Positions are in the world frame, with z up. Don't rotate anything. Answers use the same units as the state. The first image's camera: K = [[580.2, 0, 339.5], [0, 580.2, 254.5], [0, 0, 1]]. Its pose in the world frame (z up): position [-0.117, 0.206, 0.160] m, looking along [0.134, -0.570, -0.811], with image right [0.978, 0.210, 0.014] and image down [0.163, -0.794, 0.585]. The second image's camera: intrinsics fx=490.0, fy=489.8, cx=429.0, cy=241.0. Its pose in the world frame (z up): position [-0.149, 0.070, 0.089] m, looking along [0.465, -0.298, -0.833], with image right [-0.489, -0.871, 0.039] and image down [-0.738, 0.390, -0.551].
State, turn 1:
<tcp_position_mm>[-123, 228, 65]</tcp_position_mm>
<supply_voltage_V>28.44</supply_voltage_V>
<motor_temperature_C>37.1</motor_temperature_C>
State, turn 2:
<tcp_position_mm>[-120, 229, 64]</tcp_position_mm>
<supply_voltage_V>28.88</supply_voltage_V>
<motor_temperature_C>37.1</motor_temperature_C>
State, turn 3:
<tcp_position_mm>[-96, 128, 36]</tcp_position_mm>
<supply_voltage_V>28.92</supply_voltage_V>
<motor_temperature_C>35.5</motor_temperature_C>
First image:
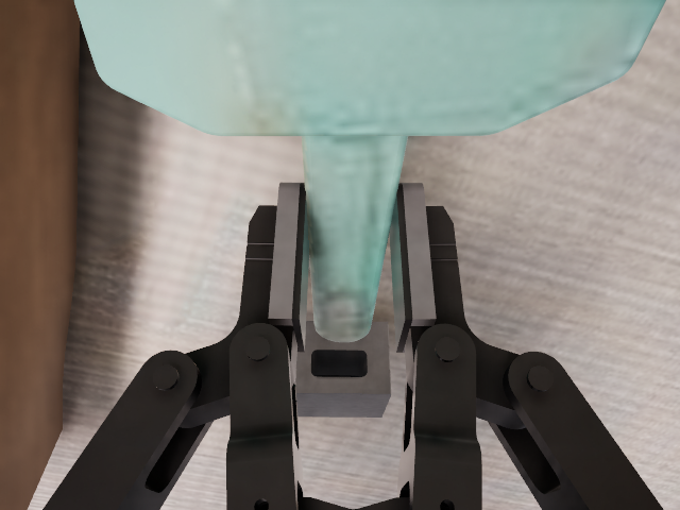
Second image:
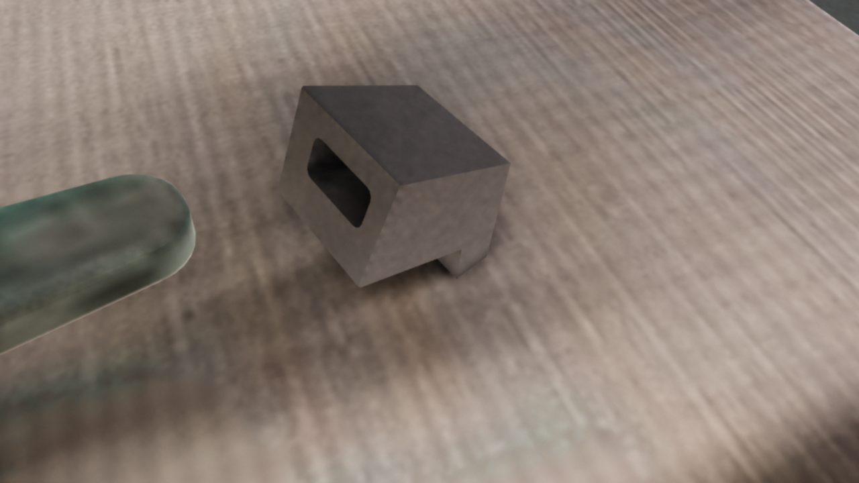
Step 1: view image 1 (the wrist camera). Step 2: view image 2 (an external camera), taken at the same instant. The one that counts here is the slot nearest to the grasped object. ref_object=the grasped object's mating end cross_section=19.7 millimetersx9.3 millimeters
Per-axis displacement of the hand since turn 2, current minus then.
[24, -101, -28]

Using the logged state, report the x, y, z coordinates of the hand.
[-96, 128, 36]

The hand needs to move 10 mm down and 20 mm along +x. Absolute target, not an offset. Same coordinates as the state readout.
[-76, 128, 26]

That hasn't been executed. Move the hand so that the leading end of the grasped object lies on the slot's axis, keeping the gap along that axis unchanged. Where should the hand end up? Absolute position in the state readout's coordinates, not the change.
[-96, 128, 36]

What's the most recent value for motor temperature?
35.5 C
